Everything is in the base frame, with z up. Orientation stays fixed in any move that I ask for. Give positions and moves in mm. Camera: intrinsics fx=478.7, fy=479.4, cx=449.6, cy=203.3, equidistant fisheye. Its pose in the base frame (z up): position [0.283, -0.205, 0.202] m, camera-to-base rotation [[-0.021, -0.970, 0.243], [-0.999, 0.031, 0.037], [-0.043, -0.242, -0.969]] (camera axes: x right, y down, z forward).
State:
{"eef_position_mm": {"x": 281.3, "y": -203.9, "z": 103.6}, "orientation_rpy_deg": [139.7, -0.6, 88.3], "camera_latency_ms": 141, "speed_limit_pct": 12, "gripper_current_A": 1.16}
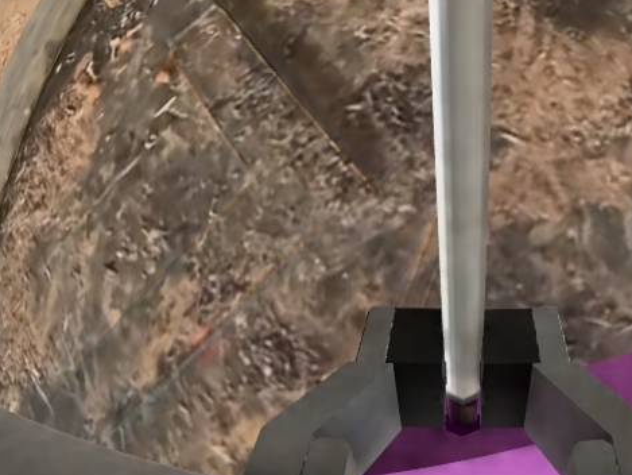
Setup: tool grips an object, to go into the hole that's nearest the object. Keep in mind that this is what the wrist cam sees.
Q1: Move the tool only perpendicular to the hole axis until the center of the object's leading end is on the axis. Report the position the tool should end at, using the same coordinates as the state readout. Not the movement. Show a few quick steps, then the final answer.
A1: Now at {"x": 281.3, "y": -203.9, "z": 103.6}
Move by {"x": -0.1, "y": 0.3, "z": 0.2}
x: 281.3 - 0.1 = 281.2
y: -203.9 + 0.3 = -203.6
z: 103.6 + 0.2 = 103.8
Answer: {"x": 281.2, "y": -203.6, "z": 103.8}
